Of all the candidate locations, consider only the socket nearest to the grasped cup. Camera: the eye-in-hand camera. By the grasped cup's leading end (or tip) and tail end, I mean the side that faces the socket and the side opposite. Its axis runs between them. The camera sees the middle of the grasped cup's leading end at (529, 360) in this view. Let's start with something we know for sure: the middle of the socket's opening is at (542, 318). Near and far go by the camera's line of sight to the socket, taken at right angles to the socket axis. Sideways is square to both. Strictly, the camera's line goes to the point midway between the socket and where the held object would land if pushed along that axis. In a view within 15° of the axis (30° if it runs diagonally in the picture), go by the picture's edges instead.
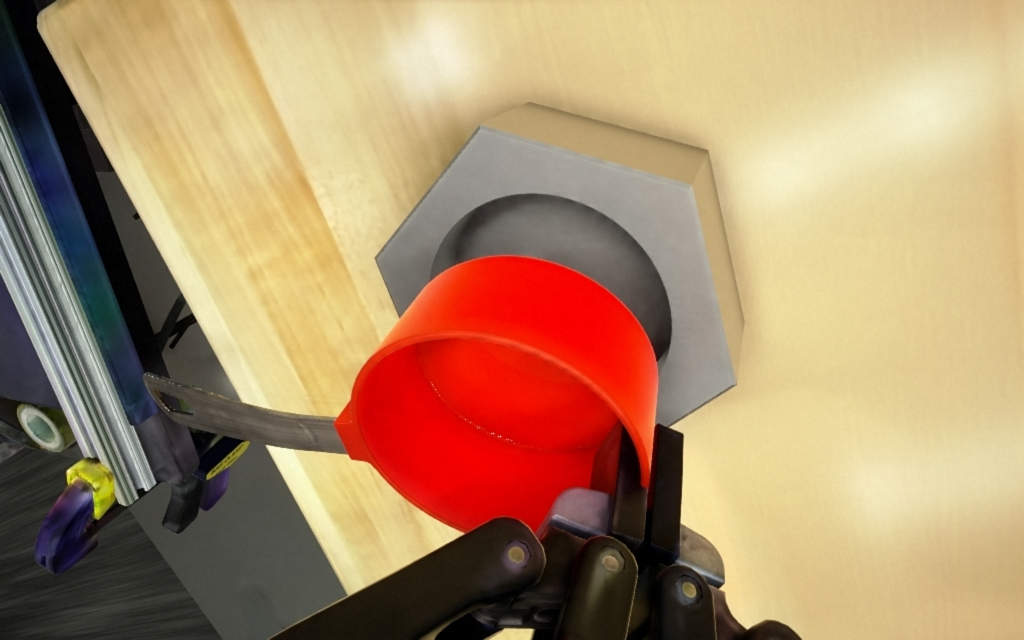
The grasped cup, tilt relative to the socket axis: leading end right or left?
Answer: Left
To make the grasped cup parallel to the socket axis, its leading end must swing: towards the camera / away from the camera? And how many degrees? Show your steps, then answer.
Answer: Leading end at (529, 360)
30 mm back along its center line: (497, 440)
If it were straight, that would be at (487, 422)
The difference has a component of 10.4 px away from the camera
At about 3.07 px/mm, that's 10.4 / 3.07 = 3.4 mm
Its tail end leans asin(3.4 / 30) = 7° that way, so its leading end points towards the camera
Answer: Away, 7 degrees
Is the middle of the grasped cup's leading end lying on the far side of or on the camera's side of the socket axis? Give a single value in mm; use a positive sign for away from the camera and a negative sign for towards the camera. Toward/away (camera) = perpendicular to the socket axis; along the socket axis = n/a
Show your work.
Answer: Leading end at (529, 360), socket at (542, 318)
Gap along the axis ≈ 11.0 mm
Pushed straight in, it lands at (542, 342)
Its miss has a component of 19.7 px away from the camera
Scale that way ≈ 2.89 px/mm
Offset = 19.7 / 2.89 = 6.8 mm
Answer: 6.8
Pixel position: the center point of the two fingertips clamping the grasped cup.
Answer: (636, 444)
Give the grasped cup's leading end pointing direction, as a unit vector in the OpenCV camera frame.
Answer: [0.28, -0.59, 0.75]
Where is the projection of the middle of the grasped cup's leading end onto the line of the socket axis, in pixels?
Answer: (529, 335)
